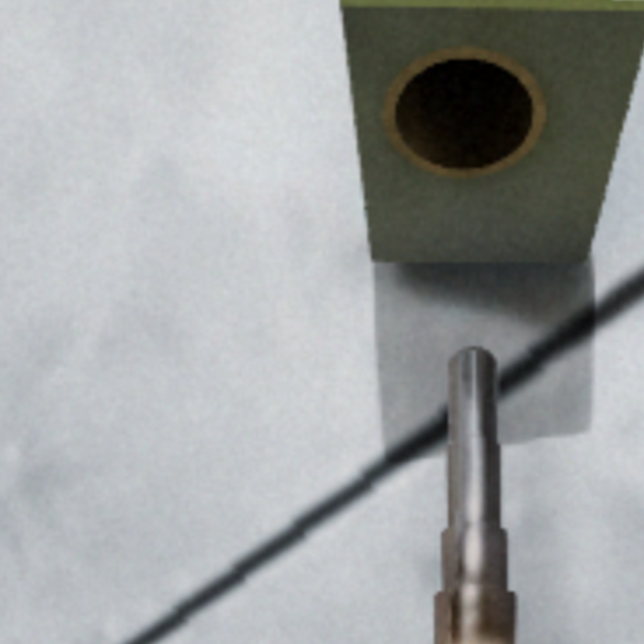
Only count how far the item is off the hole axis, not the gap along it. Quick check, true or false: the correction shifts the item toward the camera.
True

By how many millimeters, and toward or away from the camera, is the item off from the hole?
6.7 mm away from the camera.

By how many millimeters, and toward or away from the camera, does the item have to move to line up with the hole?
6.7 mm toward the camera.
